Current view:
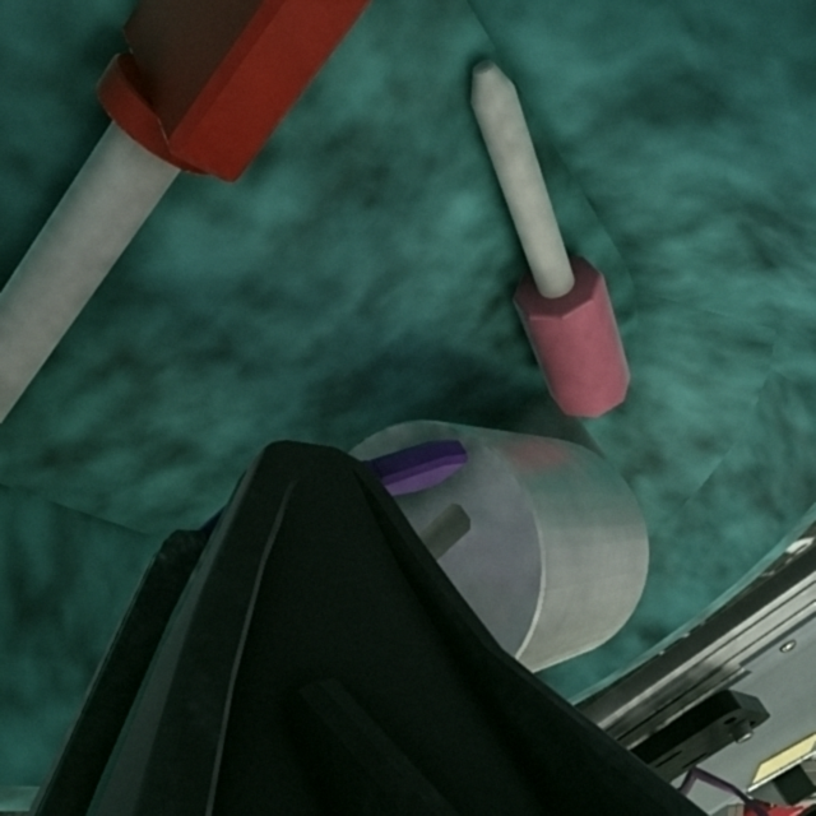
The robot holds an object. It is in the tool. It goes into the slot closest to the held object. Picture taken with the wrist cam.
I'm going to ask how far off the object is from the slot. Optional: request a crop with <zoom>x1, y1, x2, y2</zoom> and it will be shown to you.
<zoom>250, 300, 630, 680</zoom>
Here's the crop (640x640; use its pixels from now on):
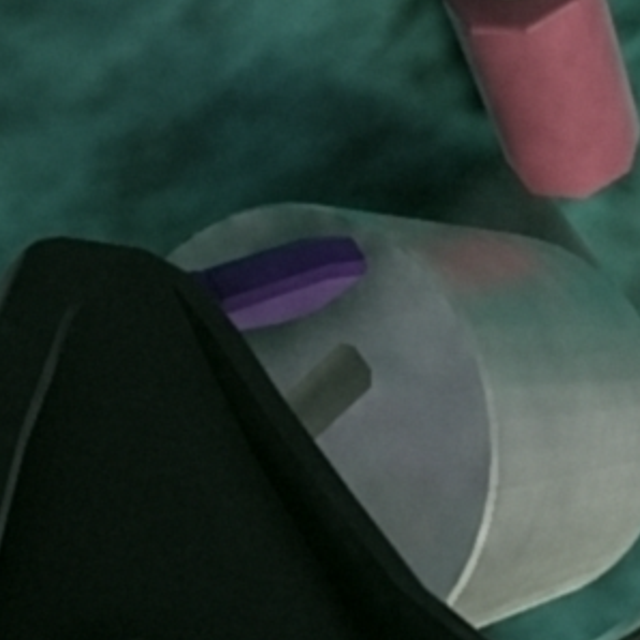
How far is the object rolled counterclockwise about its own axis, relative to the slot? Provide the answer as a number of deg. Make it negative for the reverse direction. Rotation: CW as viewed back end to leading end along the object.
-8
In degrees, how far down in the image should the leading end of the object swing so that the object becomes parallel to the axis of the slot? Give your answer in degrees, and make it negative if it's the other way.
6
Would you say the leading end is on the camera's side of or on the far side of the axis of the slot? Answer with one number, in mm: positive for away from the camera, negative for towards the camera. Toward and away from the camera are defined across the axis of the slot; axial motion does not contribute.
-3
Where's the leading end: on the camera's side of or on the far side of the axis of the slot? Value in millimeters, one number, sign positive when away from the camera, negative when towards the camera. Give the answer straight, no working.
-3
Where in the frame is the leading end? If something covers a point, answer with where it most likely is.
(275, 317)
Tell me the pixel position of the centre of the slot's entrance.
(277, 438)
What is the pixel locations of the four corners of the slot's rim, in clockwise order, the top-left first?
(184, 492), (347, 335), (378, 380), (210, 536)
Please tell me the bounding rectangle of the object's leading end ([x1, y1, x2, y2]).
[189, 235, 369, 392]
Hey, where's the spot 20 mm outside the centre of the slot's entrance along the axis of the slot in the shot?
(138, 453)
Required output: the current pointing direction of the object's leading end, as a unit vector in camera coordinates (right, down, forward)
[0.55, -0.01, 0.83]
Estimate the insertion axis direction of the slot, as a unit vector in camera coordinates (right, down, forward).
[0.55, 0.09, 0.83]
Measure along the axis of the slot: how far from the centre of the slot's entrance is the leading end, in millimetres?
3 mm
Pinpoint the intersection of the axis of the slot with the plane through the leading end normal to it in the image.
(256, 440)
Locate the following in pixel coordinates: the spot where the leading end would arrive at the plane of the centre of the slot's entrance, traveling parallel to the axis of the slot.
(296, 317)
